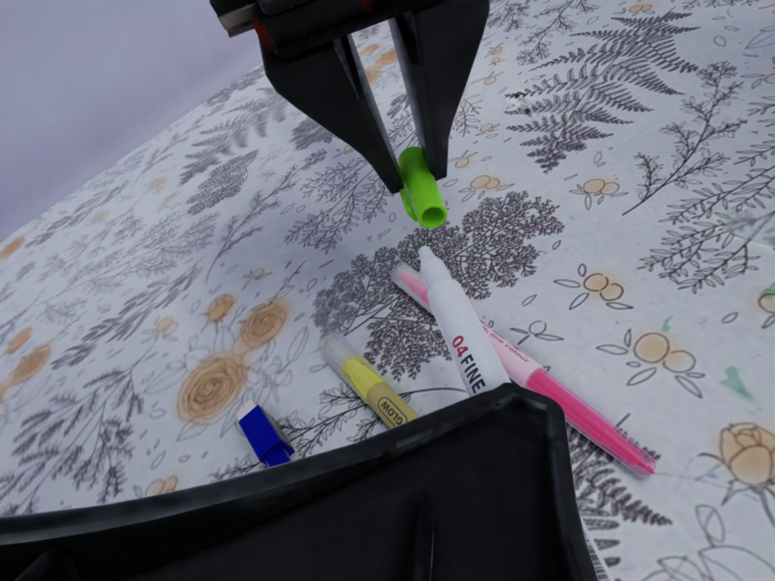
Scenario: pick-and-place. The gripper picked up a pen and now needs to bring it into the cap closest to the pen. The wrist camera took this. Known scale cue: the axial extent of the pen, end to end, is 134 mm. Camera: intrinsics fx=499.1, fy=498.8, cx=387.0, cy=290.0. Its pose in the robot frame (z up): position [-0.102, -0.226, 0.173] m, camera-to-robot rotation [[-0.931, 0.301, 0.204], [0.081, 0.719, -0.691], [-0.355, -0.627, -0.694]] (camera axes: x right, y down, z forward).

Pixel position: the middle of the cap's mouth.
(432, 216)
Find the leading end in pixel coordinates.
(420, 243)
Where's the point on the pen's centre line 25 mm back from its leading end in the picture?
(445, 296)
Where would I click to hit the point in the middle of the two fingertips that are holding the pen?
(469, 415)
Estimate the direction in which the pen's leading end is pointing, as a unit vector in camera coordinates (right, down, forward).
[-0.23, -0.66, 0.72]
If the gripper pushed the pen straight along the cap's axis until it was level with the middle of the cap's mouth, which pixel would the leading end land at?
(406, 196)
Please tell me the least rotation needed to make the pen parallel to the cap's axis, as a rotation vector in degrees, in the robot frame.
[0, 0, -6]
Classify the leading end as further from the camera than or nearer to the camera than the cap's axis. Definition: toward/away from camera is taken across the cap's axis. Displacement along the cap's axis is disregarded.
Nearer
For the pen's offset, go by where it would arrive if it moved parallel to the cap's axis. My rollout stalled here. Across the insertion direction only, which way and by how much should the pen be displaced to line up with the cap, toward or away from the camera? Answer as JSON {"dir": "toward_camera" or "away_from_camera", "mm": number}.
{"dir": "away_from_camera", "mm": 12}
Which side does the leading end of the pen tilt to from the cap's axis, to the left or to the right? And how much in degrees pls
6° left
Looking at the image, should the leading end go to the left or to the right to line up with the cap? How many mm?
7 mm right
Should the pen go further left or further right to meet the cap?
right
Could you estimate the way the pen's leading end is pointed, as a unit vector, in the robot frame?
[0.16, -0.99, 0.00]
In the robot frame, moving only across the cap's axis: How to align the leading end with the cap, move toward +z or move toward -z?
-z
